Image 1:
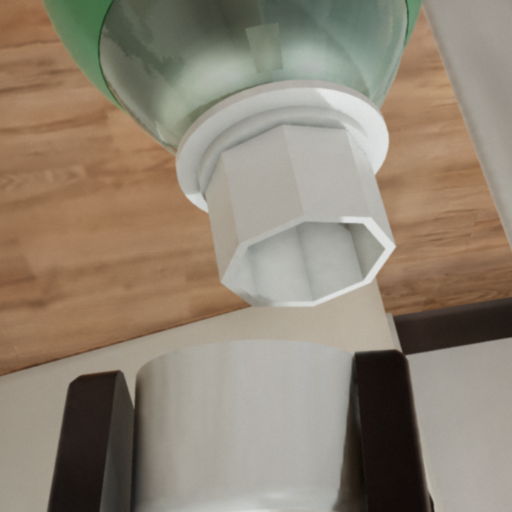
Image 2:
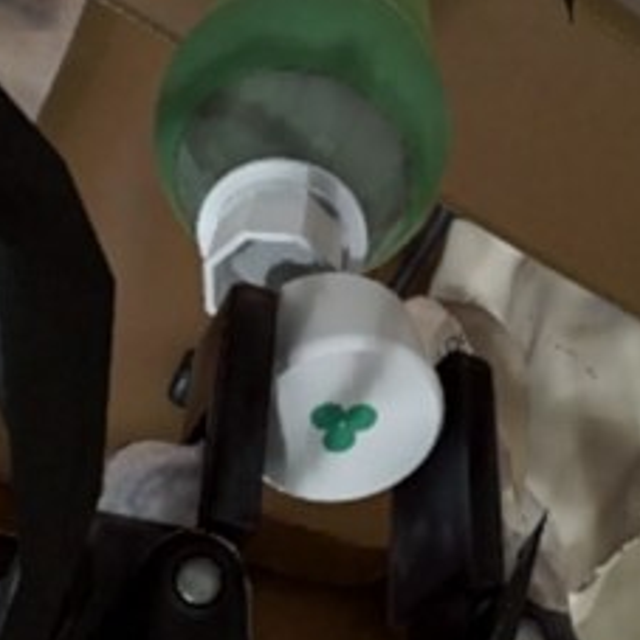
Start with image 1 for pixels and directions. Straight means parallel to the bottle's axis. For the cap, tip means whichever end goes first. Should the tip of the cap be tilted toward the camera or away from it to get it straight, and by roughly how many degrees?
Away from the camera, 6.8°
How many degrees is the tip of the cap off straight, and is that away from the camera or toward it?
6.8°, toward the camera
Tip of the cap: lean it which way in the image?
Left
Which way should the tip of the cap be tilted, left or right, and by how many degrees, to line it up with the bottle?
Left, 8.7 degrees
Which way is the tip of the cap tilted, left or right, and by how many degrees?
Right, 8.7 degrees
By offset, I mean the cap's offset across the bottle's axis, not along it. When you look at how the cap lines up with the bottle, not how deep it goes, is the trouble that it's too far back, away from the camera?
Yes
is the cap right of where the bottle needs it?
no
